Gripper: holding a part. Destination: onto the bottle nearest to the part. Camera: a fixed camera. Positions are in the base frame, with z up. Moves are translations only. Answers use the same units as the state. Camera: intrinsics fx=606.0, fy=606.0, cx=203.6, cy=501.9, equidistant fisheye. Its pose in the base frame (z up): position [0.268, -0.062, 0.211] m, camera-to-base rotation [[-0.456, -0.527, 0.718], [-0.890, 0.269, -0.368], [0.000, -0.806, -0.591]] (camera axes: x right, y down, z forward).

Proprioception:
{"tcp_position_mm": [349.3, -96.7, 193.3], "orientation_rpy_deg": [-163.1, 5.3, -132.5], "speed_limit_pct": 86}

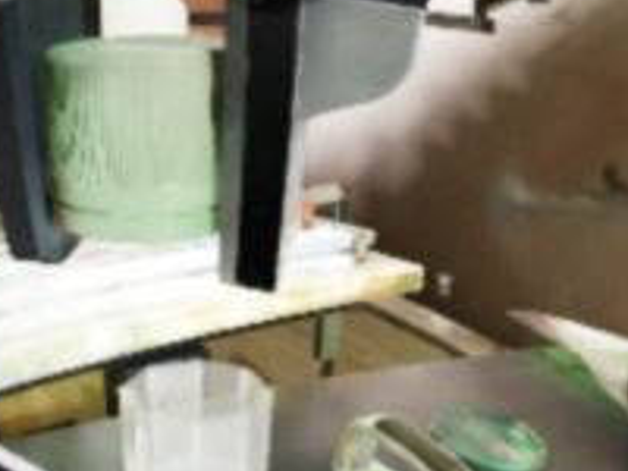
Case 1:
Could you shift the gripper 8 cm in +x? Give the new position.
[429.3, -96.7, 193.3]
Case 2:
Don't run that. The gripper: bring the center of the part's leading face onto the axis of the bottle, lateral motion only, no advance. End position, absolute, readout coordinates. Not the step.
[338.8, -98.3, 193.3]
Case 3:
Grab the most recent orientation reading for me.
[-163.1, 5.3, -132.5]
